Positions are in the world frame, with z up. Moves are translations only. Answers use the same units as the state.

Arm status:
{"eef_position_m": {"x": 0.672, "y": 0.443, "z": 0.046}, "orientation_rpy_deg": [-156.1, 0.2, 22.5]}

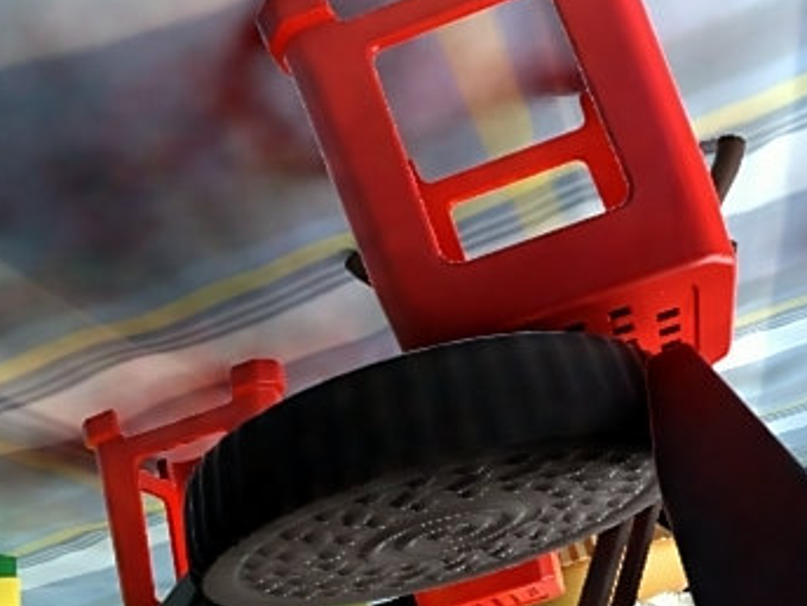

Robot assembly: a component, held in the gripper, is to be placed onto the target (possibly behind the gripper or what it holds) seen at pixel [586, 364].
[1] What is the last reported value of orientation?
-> [-156.1, 0.2, 22.5]

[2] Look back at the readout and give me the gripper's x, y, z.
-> {"x": 0.672, "y": 0.443, "z": 0.046}

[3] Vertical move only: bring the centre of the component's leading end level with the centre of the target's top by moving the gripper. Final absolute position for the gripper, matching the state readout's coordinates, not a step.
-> {"x": 0.672, "y": 0.443, "z": 0.044}

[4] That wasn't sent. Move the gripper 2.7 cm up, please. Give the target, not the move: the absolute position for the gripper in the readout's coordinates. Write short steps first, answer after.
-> Now at {"x": 0.672, "y": 0.443, "z": 0.046}
Move by {"x": 0.000, "y": 0.000, "z": 0.027}
x: 0.672 + 0.000 = 0.672
y: 0.443 + 0.000 = 0.443
z: 0.046 + 0.027 = 0.073
=> {"x": 0.672, "y": 0.443, "z": 0.073}
